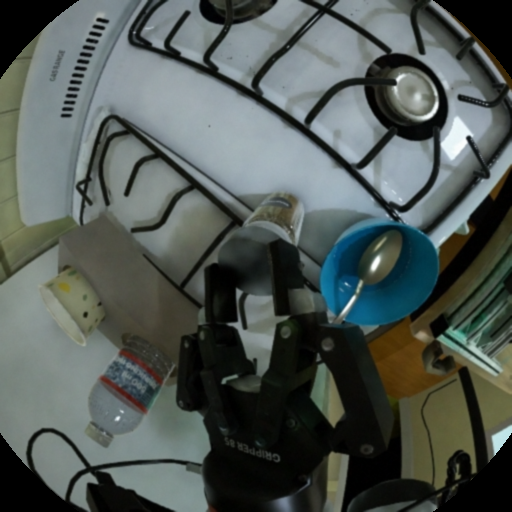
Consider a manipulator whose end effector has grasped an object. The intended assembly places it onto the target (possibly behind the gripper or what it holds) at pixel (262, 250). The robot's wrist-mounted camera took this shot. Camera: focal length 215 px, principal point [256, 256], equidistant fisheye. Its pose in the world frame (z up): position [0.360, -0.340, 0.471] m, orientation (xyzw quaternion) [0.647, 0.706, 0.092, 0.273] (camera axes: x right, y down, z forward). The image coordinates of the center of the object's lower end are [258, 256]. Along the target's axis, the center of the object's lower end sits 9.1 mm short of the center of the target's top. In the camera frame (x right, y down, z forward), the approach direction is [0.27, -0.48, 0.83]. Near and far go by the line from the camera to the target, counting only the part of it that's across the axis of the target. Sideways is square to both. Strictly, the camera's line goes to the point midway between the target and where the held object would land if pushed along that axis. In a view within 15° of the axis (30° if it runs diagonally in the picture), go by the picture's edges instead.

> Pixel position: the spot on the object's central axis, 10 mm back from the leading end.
[253, 266]
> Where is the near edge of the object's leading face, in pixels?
[272, 230]
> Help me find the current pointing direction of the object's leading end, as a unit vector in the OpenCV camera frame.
[0.32, -0.60, 0.73]
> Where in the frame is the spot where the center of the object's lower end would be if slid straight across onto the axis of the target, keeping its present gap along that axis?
[259, 256]
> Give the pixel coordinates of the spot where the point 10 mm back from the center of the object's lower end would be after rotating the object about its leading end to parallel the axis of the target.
[254, 264]
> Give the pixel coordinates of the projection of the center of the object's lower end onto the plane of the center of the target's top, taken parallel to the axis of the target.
[262, 249]
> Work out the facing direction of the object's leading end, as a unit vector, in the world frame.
[-0.15, 0.06, -0.99]
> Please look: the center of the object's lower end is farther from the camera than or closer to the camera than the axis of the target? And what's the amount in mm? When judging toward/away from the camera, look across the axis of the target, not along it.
0.0 mm
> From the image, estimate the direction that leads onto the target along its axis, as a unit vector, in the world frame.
[0.00, 0.00, -1.00]
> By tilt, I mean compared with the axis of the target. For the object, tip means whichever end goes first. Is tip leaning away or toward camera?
toward
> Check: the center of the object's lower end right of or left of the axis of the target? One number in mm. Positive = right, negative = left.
-0.4
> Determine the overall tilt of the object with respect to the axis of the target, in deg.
9°
